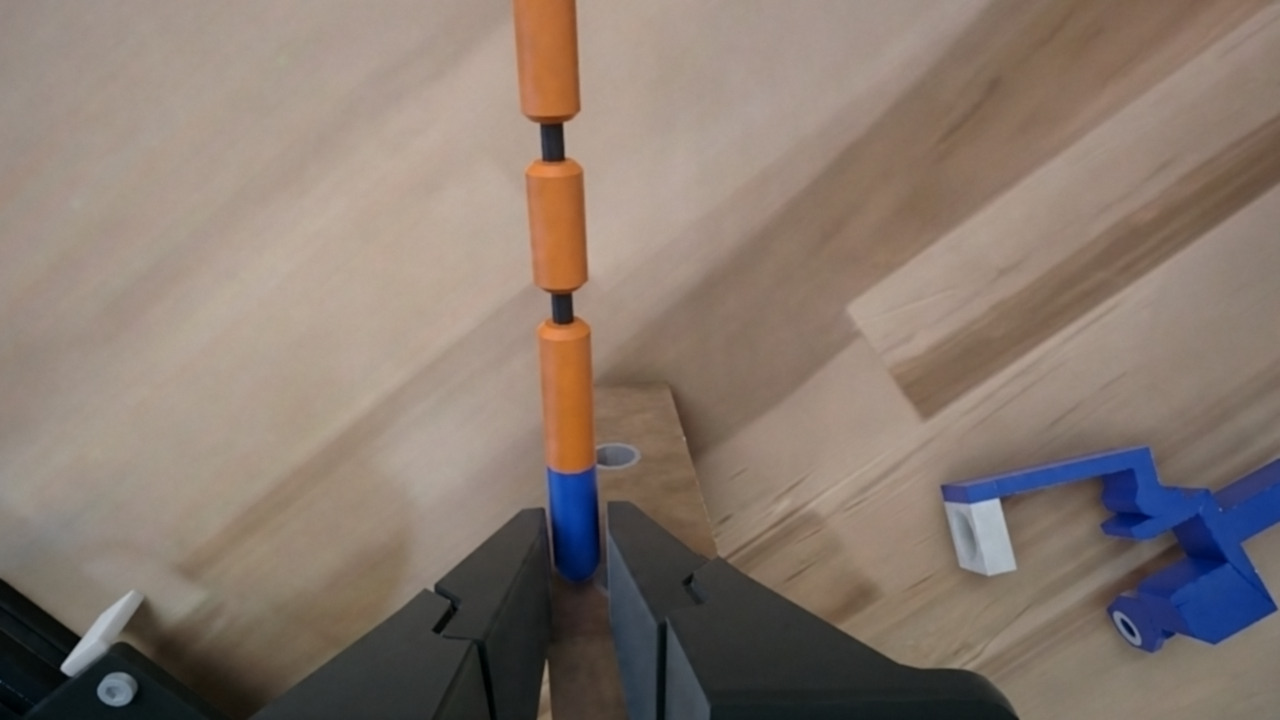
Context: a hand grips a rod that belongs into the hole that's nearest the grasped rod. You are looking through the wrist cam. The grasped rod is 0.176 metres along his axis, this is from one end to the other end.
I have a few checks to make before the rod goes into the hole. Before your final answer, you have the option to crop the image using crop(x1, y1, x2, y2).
crop(450, 430, 690, 670)
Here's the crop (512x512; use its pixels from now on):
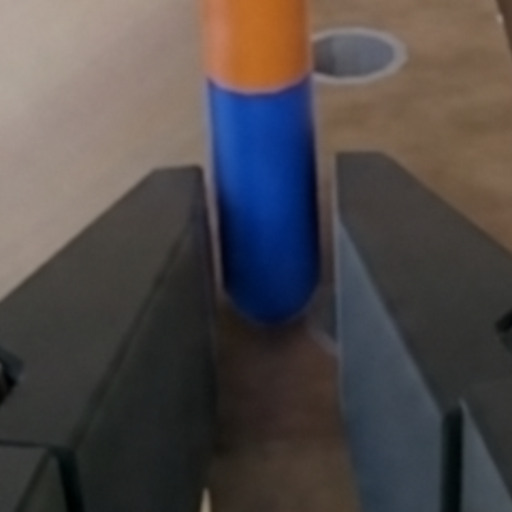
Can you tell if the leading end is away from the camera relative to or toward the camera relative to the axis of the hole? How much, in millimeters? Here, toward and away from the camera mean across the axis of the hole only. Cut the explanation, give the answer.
Toward, 0.1 mm
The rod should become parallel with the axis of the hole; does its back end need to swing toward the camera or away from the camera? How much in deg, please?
Away, 4 degrees
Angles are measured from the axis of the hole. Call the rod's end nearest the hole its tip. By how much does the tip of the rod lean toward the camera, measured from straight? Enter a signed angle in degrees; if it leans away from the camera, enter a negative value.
-4°
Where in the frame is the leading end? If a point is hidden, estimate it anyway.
[274, 314]
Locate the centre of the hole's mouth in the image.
[380, 315]
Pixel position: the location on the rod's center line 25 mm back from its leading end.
[258, 51]
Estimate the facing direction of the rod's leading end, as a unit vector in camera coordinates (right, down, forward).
[0.02, 0.90, 0.44]
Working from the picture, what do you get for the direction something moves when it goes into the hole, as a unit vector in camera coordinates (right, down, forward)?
[0.02, 0.93, 0.37]
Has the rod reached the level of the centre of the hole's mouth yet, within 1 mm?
Yes
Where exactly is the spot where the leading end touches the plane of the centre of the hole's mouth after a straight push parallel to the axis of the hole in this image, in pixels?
[274, 322]
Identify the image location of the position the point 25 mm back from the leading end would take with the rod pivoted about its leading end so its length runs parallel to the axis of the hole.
[258, 39]
